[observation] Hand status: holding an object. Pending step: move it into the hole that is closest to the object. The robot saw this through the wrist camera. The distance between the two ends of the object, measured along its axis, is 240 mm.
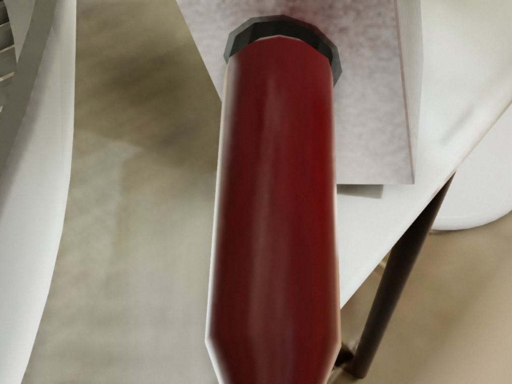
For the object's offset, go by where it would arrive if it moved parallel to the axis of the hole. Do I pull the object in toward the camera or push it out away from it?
Push it out away from the camera, 2.5 mm.

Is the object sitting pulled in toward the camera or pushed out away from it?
Pulled in toward the camera, 2.5 mm.

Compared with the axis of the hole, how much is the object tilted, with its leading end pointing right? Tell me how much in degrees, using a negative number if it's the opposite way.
-11

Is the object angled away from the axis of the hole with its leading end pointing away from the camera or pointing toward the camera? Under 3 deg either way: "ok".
toward

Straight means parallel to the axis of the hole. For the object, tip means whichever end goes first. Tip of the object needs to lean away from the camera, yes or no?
Yes

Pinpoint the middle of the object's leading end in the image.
[278, 59]

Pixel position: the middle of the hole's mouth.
[281, 63]

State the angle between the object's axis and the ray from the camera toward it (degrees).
51 deg

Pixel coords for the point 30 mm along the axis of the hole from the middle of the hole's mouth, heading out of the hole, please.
[250, 184]

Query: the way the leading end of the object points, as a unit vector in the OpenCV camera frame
[0.04, -0.90, 0.44]

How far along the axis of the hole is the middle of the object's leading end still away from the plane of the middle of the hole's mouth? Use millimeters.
1.6 mm

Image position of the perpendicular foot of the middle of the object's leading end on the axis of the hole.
[280, 69]

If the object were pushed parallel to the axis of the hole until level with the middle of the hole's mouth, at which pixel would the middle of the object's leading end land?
[280, 53]

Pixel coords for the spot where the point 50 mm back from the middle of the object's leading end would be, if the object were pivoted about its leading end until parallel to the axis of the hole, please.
[216, 291]
